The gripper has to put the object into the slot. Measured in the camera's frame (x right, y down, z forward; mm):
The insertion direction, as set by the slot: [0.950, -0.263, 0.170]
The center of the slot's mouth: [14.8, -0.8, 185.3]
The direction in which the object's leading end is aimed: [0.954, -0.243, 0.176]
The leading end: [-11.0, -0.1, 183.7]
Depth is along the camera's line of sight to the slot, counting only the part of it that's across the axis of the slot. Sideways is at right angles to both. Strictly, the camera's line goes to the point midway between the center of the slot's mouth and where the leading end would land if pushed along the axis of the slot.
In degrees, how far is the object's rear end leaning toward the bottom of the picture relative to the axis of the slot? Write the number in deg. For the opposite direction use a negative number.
-1
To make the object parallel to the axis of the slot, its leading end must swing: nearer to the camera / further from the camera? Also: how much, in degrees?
0°
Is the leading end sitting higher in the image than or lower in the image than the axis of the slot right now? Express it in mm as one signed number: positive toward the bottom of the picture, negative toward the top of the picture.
-6
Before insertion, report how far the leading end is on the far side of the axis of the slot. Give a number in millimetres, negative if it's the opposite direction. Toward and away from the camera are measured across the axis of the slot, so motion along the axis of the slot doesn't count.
3
